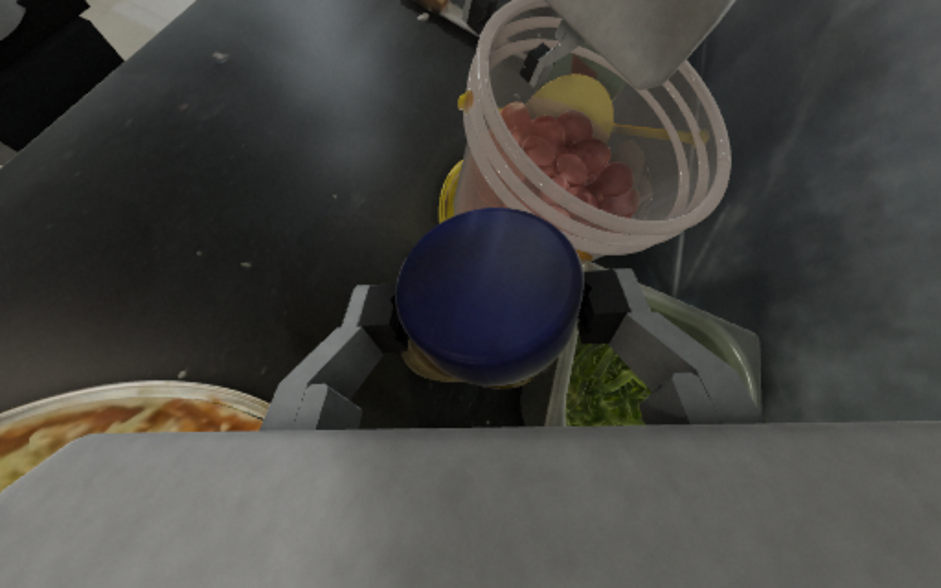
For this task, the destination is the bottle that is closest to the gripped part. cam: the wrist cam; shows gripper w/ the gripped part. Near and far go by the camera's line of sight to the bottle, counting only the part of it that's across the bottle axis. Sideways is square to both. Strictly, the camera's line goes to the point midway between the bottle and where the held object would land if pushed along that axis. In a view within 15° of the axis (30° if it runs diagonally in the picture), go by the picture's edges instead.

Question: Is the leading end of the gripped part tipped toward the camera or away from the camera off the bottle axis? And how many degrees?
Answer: away, 15°

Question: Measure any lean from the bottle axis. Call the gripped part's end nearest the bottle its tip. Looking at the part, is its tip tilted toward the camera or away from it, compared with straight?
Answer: away

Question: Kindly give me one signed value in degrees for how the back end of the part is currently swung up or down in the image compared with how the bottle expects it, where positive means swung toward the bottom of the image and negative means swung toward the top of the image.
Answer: -25°

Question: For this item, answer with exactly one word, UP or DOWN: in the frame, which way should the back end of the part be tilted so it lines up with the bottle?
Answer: DOWN

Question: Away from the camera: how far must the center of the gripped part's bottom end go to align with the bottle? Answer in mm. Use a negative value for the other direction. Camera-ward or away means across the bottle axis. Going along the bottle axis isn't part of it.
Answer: +15.5

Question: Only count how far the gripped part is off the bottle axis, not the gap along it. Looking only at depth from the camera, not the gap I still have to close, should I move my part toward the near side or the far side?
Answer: Toward the far side.

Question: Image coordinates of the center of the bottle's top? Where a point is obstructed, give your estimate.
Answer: (515, 321)

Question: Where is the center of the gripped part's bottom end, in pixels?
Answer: (491, 304)

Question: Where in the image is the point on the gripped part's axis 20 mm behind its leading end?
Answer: (483, 272)

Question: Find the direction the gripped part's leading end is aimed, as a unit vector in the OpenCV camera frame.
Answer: [0.18, 0.50, 0.85]

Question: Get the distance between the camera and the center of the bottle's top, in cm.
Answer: 13.0 cm

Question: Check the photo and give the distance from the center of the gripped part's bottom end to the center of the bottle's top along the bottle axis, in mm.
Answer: 23.5 mm

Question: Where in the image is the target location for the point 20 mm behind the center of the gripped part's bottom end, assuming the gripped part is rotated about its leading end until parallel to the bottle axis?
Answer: (513, 288)

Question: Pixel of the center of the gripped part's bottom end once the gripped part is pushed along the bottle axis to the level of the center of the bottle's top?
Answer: (474, 316)
